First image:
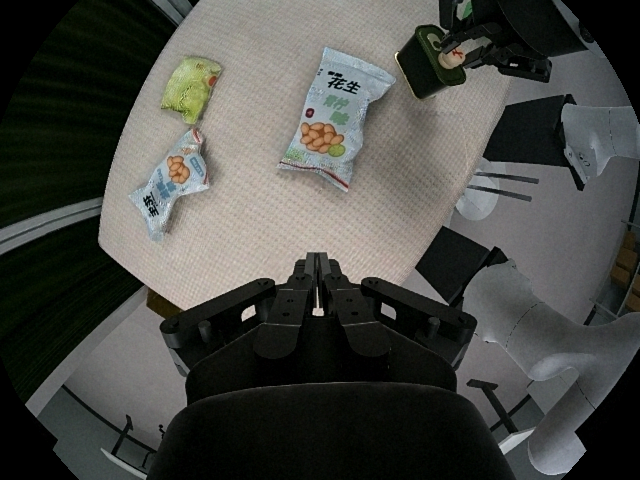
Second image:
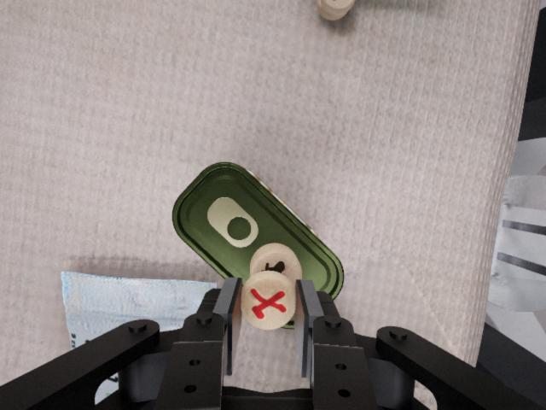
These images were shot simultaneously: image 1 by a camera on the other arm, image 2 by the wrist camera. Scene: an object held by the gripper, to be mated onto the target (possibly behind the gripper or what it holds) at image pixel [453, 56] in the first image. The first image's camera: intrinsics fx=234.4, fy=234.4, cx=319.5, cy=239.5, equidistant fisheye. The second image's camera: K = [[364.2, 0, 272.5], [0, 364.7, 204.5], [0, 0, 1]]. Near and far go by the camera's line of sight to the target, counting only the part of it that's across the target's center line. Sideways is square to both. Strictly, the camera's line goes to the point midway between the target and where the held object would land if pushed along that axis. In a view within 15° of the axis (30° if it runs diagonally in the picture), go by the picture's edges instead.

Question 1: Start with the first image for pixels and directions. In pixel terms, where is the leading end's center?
(453, 56)
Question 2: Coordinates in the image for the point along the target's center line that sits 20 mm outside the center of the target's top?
(462, 50)
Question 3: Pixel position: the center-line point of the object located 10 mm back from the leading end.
(457, 53)
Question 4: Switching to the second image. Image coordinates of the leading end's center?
(268, 295)
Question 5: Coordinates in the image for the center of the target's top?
(276, 276)
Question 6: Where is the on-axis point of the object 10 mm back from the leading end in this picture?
(268, 304)
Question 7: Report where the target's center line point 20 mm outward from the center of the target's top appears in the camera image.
(276, 289)
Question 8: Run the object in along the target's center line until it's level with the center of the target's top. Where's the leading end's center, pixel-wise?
(268, 290)
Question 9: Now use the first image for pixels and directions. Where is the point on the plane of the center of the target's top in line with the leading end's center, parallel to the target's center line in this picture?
(450, 58)
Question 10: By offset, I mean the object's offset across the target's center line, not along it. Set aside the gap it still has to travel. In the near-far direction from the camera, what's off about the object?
It's too near the camera.
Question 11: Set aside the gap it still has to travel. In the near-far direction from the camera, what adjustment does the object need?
Move it farther from the camera.
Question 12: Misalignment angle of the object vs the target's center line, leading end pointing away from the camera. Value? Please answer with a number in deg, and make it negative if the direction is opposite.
+4
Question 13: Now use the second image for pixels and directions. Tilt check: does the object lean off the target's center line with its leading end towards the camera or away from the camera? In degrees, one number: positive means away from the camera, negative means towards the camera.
-5
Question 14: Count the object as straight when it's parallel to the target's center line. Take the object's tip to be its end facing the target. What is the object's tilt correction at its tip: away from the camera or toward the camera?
The tip needs 5° away from the camera.
